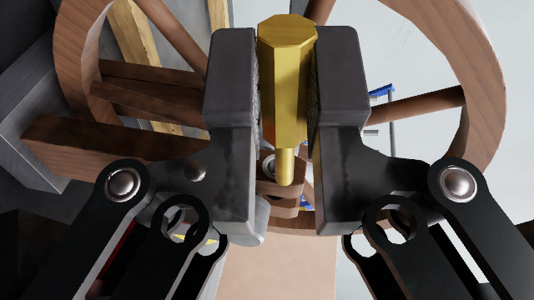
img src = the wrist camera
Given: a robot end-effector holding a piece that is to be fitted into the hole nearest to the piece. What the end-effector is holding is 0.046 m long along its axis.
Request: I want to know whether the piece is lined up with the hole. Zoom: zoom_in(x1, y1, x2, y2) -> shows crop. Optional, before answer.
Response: zoom_in(220, 60, 380, 220)
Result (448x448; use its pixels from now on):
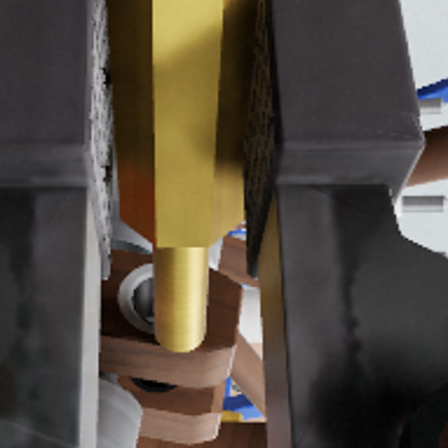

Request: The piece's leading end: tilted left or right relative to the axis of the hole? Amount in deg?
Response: Right, 1°

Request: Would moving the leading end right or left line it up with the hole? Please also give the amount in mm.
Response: Left, 1.9 mm

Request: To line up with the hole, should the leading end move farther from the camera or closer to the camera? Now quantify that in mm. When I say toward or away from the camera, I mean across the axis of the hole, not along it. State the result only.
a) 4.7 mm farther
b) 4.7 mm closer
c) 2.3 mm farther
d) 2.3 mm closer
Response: a

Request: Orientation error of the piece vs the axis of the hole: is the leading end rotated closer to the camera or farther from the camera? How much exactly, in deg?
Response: Closer, 1°

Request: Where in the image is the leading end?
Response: (179, 335)

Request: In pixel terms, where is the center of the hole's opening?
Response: (161, 298)

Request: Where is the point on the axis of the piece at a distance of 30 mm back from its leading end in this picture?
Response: (183, 112)

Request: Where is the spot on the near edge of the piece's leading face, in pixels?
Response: (178, 357)

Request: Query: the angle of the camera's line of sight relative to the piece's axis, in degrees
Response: 33°

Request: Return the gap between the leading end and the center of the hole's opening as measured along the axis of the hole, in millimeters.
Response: 0.4 mm

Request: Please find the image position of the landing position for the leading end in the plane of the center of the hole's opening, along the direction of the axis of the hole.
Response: (179, 337)

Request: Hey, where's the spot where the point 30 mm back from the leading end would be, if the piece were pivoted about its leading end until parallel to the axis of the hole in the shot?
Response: (192, 118)
